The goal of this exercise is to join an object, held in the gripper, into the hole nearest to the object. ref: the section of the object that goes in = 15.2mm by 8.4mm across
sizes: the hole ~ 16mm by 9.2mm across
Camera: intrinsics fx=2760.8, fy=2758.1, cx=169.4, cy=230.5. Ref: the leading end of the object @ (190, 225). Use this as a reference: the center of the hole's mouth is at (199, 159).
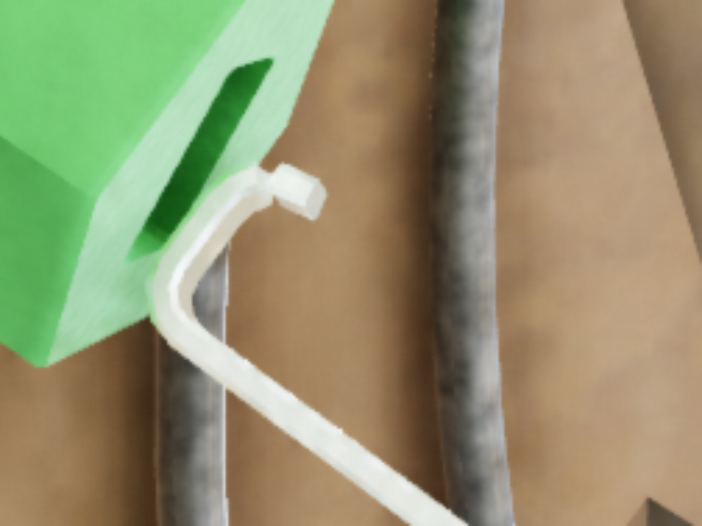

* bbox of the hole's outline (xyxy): [119, 54, 278, 267]
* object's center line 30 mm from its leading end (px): (540, 481)
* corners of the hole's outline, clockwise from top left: (231, 68), (278, 54), (170, 244), (119, 267)
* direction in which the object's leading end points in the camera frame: [-0.79, -0.58, 0.18]
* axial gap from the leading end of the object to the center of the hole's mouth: 0.9 mm
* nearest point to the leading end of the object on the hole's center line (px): (210, 167)
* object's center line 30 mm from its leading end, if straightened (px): (548, 468)
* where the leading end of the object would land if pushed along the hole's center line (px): (179, 218)
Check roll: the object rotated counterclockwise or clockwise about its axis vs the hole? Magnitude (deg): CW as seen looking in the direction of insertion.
clockwise, 21°
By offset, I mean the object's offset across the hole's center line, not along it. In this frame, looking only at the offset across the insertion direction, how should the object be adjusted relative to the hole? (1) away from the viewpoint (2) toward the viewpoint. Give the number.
2
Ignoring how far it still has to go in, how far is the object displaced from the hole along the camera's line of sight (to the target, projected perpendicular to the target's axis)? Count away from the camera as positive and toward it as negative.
+4.8 mm
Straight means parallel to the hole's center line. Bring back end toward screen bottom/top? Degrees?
Toward screen top, 2°
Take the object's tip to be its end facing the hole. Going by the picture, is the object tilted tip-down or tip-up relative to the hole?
tip-up
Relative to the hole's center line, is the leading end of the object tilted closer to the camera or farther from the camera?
closer
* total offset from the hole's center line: 6.3 mm
